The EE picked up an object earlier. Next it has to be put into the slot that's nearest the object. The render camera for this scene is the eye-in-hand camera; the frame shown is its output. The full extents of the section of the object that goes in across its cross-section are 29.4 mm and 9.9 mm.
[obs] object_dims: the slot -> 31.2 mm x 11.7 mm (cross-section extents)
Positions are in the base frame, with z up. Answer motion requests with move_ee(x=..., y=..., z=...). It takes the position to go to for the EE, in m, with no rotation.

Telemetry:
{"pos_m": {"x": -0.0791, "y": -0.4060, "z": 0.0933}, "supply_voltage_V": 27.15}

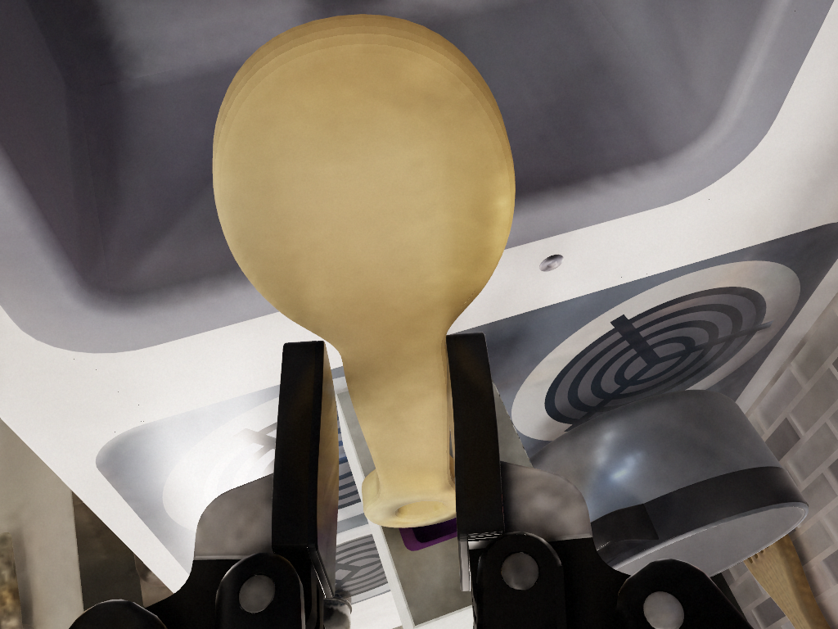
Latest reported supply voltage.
27.15 V

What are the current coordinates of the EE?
{"x": -0.0791, "y": -0.4060, "z": 0.0933}
